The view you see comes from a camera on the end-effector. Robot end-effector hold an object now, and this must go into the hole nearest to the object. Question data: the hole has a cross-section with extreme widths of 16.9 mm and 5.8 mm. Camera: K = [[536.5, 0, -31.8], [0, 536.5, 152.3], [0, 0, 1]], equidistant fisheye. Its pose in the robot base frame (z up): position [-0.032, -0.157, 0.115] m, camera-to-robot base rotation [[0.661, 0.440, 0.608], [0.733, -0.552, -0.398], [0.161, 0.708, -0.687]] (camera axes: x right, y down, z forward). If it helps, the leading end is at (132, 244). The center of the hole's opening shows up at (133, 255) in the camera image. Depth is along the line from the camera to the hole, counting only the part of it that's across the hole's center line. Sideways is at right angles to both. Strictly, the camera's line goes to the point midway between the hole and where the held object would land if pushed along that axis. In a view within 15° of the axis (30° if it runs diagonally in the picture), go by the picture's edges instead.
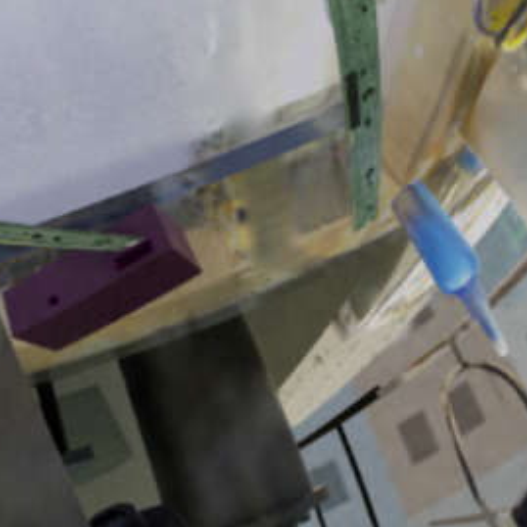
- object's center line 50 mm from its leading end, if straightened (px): (63, 194)
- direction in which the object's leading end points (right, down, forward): [0.71, 0.17, 0.68]
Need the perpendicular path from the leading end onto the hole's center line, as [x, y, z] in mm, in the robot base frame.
[0.0, -2.1, 3.0]
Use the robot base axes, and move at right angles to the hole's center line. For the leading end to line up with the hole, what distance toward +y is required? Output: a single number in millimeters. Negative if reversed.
-2.1
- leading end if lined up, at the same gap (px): (130, 253)
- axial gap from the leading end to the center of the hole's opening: 2.5 mm
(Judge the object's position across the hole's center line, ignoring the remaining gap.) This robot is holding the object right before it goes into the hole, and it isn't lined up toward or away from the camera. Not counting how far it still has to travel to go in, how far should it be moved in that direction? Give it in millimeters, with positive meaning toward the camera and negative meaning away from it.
+1.7 mm
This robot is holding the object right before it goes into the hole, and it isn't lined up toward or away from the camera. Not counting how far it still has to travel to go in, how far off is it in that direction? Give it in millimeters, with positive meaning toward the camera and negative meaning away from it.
-1.7 mm
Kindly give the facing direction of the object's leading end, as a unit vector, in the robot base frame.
[0.96, 0.15, -0.23]
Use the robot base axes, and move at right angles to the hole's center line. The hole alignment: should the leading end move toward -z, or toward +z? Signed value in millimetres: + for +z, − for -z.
3.0
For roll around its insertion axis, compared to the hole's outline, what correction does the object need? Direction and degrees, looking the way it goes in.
Counterclockwise 11°
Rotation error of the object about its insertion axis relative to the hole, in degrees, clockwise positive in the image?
+11
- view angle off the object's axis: 28 degrees
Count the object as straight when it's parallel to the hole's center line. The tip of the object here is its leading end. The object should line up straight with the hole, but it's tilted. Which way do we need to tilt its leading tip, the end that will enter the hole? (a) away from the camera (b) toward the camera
b
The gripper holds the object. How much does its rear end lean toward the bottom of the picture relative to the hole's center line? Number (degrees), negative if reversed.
14
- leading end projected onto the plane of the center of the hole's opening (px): (135, 246)
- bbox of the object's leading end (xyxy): [119, 237, 145, 251]
